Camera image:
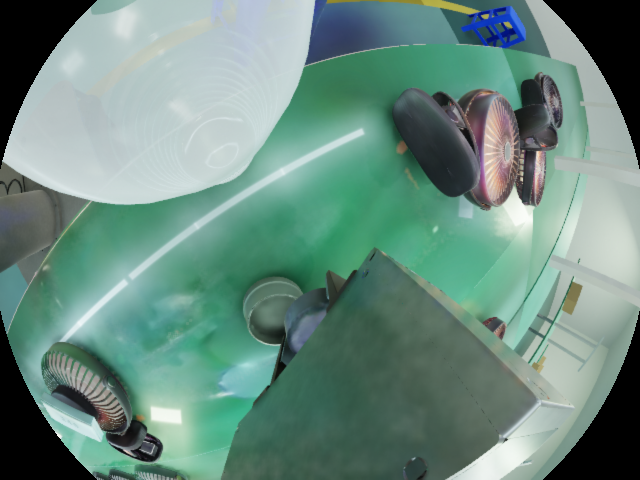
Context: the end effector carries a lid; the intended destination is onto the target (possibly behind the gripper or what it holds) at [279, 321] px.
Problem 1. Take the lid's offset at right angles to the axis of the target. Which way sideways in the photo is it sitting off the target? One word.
right
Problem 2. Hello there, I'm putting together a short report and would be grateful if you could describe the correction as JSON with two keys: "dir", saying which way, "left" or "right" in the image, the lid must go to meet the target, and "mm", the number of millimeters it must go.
{"dir": "left", "mm": 34}
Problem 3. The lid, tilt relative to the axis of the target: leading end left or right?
right
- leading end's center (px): (322, 319)
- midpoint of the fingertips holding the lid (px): (319, 314)
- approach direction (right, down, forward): [-0.34, -0.26, 0.91]
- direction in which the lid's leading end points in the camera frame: [-0.23, -0.31, 0.92]
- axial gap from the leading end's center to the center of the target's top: 2.2 cm
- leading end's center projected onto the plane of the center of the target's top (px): (313, 306)
